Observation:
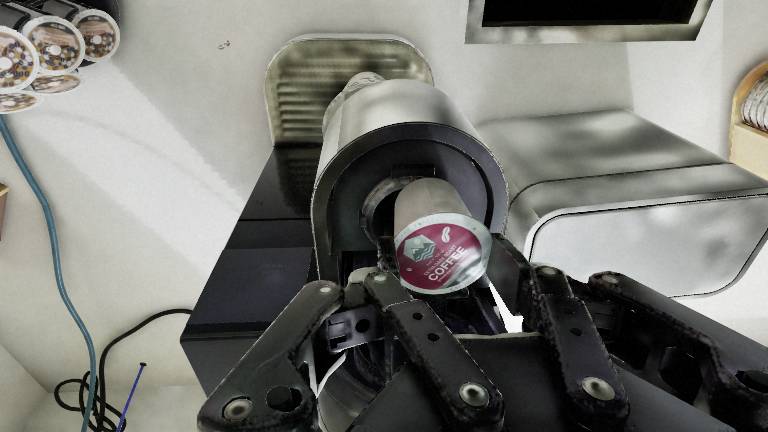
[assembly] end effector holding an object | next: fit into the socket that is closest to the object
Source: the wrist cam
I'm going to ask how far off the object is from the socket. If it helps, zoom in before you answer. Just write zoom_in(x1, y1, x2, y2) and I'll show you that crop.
zoom_in(290, 90, 510, 310)
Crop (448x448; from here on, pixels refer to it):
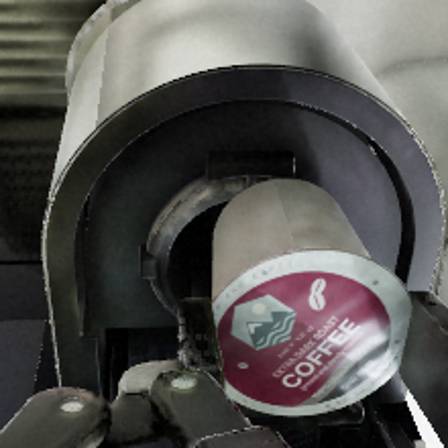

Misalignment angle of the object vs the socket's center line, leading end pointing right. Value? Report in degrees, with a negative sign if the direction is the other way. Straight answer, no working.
1

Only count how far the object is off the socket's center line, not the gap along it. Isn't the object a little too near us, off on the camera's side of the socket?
Yes

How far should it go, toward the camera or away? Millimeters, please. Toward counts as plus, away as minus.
-8.7 mm
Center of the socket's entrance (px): [246, 267]
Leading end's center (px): [278, 235]
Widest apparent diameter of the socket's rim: 159 px
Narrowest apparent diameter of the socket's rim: 128 px
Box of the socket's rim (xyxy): [168, 198, 324, 327]
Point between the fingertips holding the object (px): [302, 326]
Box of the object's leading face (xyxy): [212, 177, 344, 288]
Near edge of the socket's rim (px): [228, 200]
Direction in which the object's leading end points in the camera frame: [-0.05, -0.56, 0.83]
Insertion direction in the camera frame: [-0.06, -0.56, 0.83]
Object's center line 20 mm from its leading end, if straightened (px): [290, 277]
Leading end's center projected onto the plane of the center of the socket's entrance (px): [278, 233]
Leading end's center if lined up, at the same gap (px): [247, 269]
